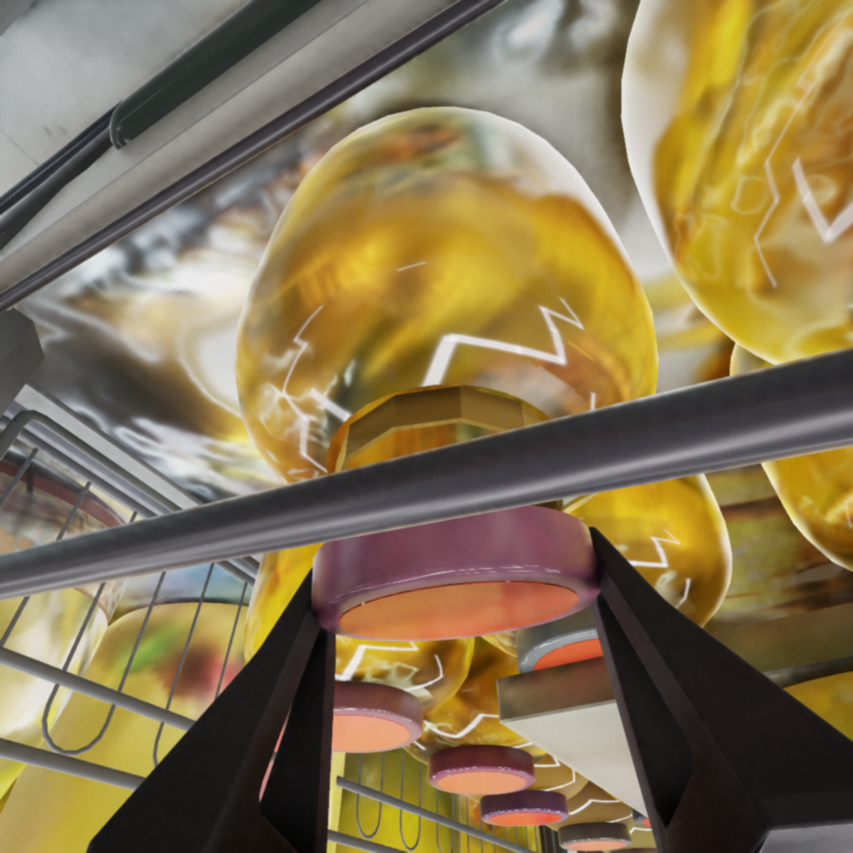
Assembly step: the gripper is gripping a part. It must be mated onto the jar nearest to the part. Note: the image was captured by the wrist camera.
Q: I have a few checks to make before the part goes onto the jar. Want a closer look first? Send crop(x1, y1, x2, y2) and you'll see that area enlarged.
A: crop(250, 360, 670, 780)
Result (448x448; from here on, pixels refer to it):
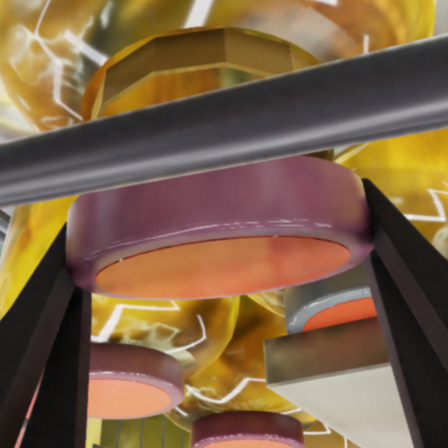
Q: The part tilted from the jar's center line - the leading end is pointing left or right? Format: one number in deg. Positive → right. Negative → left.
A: -4
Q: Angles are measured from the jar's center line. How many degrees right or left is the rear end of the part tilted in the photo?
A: 4° right.
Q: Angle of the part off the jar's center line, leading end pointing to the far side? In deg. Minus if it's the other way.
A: -14
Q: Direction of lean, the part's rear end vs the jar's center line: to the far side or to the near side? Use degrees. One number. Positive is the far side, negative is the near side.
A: 14
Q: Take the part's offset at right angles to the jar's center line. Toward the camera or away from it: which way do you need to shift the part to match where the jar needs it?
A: Toward
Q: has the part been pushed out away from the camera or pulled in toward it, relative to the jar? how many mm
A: pushed out away from the camera, 8.8 mm
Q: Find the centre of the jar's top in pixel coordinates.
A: (212, 149)
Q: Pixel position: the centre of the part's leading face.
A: (216, 210)
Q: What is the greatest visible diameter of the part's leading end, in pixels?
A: 297
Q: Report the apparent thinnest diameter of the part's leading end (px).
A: 91
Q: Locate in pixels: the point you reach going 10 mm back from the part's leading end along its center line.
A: (220, 251)
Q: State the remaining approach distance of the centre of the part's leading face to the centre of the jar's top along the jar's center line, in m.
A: 0.0122 m
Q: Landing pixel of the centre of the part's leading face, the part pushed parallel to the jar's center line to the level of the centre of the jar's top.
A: (214, 169)
